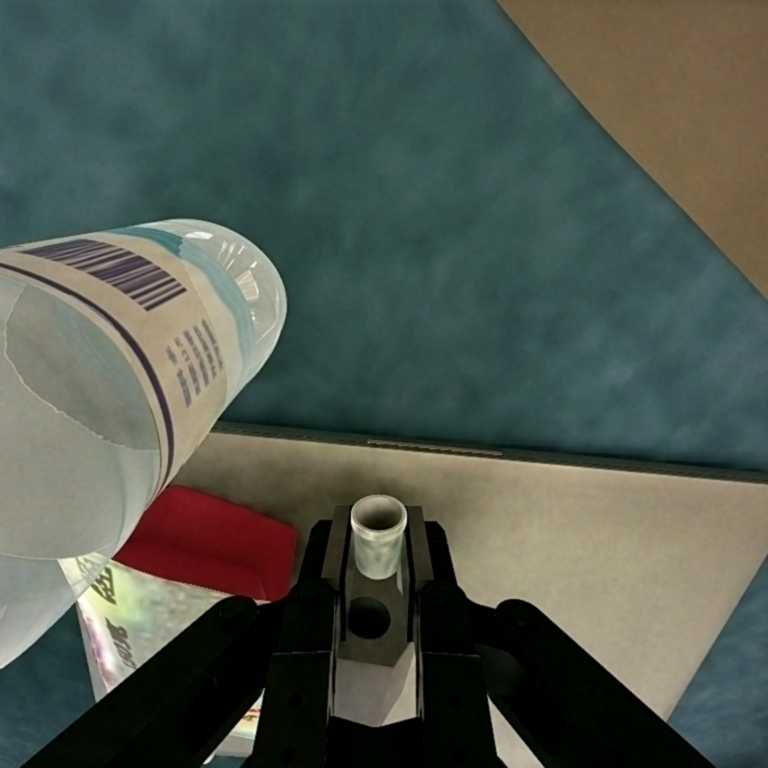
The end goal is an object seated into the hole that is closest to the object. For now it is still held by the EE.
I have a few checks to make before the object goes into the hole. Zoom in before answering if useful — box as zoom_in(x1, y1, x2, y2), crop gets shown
zoom_in(260, 480, 470, 690)
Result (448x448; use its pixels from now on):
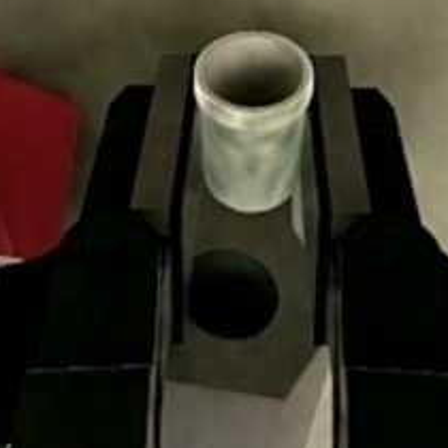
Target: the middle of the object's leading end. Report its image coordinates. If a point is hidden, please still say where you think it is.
(251, 177)
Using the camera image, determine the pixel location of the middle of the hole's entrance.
(228, 291)
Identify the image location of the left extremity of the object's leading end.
(205, 171)
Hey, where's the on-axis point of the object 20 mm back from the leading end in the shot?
(253, 79)
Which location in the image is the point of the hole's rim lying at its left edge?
(179, 278)
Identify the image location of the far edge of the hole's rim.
(237, 250)
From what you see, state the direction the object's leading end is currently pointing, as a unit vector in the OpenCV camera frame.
[-0.02, 0.89, 0.45]
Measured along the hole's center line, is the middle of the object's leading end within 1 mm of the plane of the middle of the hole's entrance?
no
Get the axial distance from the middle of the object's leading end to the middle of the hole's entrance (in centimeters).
2.52 cm
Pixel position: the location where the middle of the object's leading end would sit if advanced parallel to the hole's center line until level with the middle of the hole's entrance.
(226, 291)
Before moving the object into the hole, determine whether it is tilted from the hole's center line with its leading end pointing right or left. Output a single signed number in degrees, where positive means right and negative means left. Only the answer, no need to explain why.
8
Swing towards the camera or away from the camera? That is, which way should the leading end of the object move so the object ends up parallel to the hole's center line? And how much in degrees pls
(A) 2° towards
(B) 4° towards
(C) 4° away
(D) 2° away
B
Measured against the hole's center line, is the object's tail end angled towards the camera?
yes
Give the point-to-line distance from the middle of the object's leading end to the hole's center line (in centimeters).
0.04 cm
